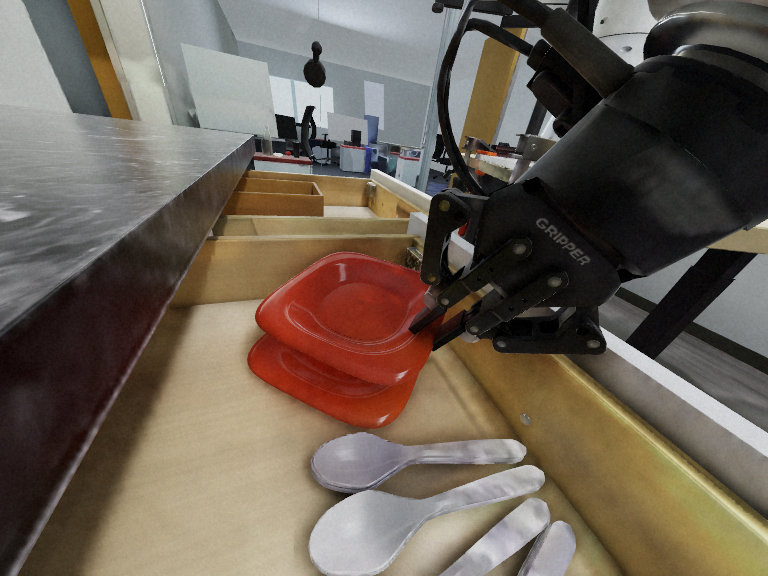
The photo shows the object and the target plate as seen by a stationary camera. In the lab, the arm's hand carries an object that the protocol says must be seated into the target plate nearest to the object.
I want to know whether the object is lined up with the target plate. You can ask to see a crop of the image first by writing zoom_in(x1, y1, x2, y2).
zoom_in(190, 170, 510, 490)
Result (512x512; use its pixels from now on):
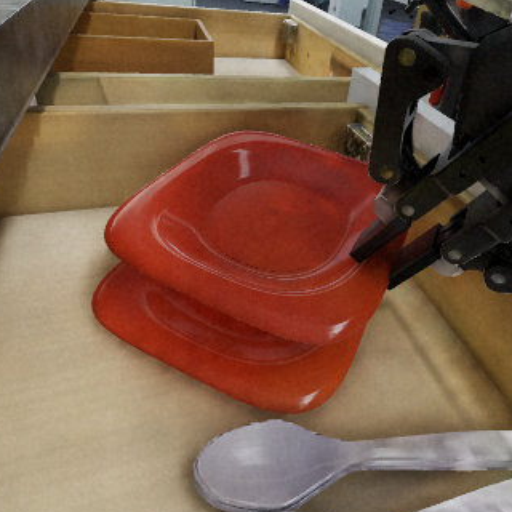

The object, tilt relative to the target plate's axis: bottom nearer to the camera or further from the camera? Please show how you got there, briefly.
Bottom at (275, 221)
10 mm back along its center line: (276, 208)
If it were straight, that would be at (276, 208)
The difference has a component of 0.7 px nearer to the camera
At about 0.97 px/mm, that's 0.7 / 0.97 = 0.7 mm
Its top leans asin(0.7 / 10) = 4° that way, so its bottom points further from the camera
Final answer: further

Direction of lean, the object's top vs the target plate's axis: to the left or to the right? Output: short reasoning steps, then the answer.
Bottom at (275, 221)
10 mm back along its center line: (276, 208)
If it were straight, that would be at (276, 208)
The difference has a component of 0.5 px to the left
At about 1.69 px/mm, that's 0.5 / 1.69 = 0.3 mm
Its top leans asin(0.3 / 10) = 2° that way, so its bottom points to the right
Final answer: left
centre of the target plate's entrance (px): (255, 266)
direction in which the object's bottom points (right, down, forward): [-0.10, 0.80, 0.59]
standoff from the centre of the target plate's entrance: 39.2 mm
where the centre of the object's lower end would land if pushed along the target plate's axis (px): (270, 268)
